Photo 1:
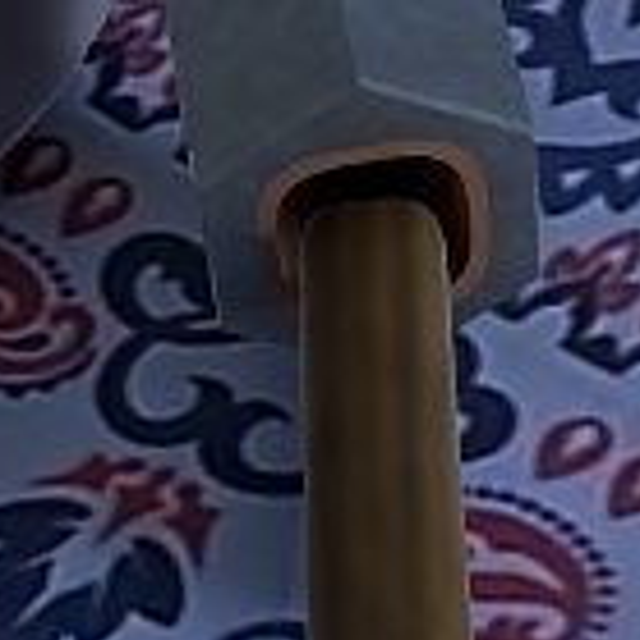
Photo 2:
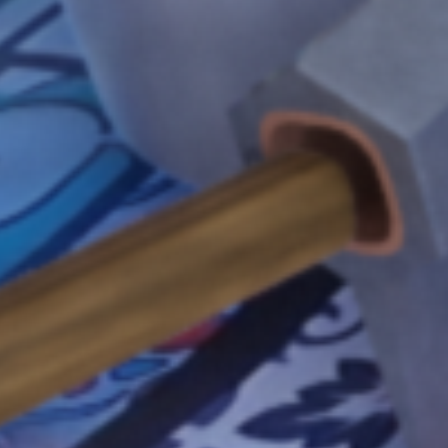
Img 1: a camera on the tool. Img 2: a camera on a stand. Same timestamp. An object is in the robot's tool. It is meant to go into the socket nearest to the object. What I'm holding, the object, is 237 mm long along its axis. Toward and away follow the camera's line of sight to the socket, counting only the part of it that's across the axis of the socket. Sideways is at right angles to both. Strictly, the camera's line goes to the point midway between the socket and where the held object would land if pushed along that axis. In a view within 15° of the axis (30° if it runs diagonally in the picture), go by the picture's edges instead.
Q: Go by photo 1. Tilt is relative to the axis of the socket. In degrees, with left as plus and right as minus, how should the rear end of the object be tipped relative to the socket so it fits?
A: -6°
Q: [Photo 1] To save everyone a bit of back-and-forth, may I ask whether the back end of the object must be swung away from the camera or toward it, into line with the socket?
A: Away
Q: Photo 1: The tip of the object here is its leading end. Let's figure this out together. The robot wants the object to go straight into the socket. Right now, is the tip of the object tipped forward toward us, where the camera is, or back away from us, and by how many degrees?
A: Back away from us, 10 degrees.
